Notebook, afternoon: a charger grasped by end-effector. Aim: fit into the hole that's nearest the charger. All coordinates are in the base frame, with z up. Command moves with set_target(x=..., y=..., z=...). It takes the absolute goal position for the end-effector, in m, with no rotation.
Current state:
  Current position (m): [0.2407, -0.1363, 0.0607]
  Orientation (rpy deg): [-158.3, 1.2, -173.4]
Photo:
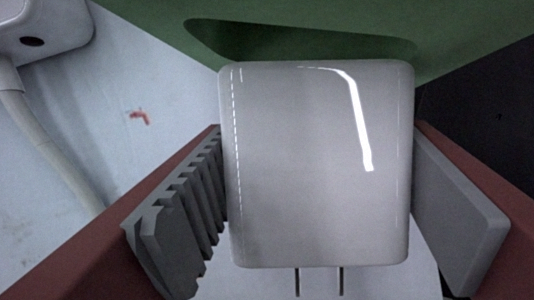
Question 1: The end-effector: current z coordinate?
0.0607 m

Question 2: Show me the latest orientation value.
[-158.3, 1.2, -173.4]
